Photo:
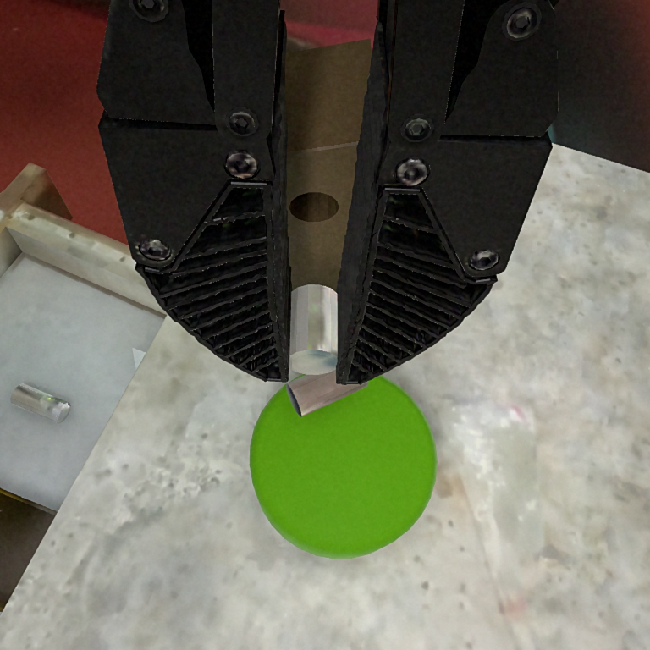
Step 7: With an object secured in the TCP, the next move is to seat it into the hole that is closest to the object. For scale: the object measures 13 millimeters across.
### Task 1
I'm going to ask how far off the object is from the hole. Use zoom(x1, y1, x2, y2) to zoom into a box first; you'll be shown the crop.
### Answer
zoom(180, 170, 440, 430)
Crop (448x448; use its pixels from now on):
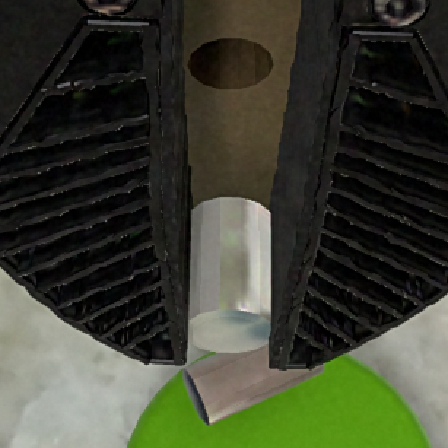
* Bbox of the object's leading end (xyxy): [186, 195, 273, 243]
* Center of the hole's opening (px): [230, 64]
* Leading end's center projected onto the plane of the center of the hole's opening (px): [226, 74]
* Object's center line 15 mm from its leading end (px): [229, 307]
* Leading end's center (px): [229, 220]
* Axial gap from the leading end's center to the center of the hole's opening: 26.4 mm
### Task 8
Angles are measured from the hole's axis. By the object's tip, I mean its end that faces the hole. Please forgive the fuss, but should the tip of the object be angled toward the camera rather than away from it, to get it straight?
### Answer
Yes
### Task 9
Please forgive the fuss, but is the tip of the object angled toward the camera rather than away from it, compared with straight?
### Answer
No
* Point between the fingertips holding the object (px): [228, 290]
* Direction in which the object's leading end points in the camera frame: [0.00, -0.85, 0.53]
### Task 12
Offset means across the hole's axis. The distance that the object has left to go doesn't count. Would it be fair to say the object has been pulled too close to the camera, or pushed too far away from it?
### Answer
pushed
